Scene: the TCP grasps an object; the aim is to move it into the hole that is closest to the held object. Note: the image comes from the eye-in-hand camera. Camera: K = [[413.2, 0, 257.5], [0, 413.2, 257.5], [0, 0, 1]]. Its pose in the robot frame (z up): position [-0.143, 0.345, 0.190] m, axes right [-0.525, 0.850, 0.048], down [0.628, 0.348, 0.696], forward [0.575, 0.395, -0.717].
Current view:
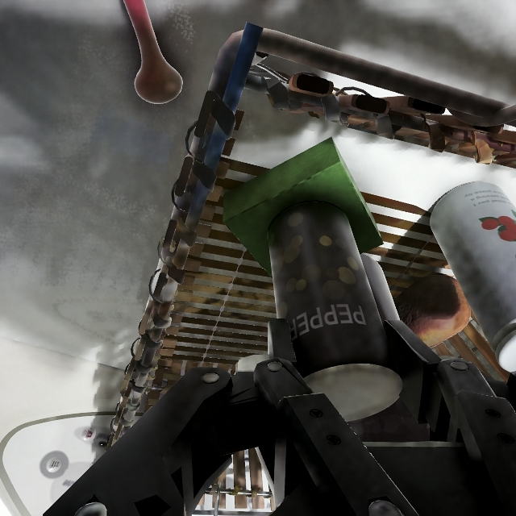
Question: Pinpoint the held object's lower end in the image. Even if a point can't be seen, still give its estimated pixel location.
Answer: (307, 231)
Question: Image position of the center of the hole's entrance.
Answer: (308, 233)
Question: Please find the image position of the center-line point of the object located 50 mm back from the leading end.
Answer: (326, 309)
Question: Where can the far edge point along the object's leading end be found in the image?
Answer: (313, 258)
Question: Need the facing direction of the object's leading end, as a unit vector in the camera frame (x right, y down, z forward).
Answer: [-0.07, -0.71, 0.71]
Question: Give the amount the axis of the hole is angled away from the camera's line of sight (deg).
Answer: 42°
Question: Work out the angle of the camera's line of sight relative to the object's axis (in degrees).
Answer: 43°
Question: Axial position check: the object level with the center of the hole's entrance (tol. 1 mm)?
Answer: Yes
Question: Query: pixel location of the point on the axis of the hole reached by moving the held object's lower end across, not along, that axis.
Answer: (308, 234)
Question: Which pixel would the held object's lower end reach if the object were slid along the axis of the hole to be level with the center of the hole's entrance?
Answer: (307, 230)
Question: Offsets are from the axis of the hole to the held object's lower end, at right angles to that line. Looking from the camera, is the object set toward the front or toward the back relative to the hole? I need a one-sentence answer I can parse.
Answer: It is set toward the front.
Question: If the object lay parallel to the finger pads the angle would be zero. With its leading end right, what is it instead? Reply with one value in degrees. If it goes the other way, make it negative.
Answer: -3
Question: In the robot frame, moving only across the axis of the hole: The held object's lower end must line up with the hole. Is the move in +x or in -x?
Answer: +x
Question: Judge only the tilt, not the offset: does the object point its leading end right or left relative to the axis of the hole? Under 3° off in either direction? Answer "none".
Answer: none
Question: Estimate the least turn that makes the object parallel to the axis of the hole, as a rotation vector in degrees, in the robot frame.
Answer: [1, 0, 0]
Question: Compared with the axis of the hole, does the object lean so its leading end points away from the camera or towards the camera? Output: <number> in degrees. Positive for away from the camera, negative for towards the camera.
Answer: -1
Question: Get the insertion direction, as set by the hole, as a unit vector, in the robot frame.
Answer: [0.00, 0.00, -1.00]
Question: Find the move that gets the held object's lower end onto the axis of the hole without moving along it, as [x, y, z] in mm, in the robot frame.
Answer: [1.5, 1.4, 0.0]
